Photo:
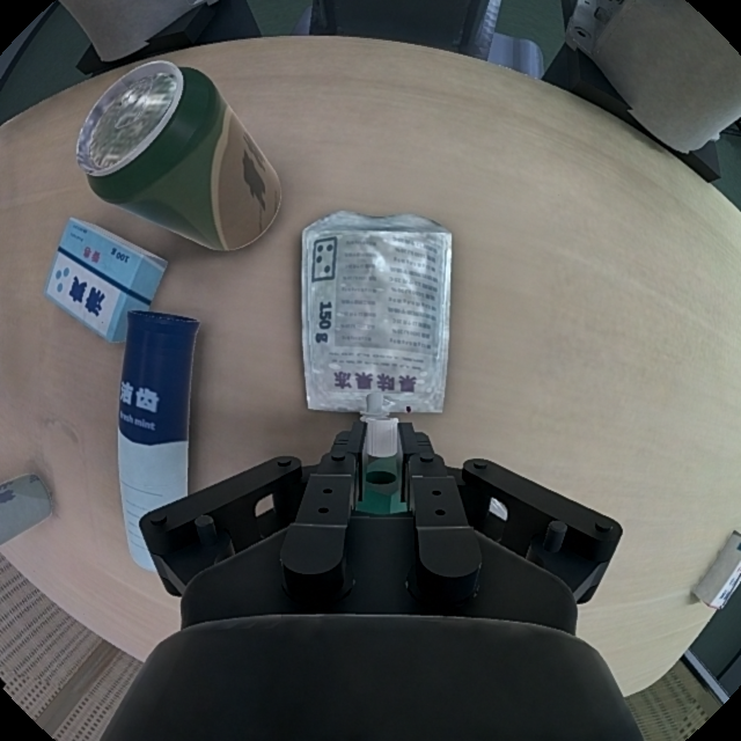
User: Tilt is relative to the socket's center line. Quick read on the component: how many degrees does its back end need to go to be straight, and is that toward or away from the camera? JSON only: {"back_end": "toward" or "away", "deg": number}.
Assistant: {"back_end": "toward", "deg": 9.6}

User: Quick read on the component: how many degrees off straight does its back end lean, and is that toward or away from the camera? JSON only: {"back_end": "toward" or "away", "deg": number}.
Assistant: {"back_end": "away", "deg": 9.6}

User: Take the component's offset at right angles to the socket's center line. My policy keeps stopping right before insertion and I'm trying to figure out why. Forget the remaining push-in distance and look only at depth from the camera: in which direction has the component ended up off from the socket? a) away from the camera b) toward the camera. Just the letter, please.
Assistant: b

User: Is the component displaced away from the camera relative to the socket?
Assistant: No

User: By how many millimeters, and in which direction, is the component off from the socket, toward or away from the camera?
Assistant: 3.5 mm toward the camera
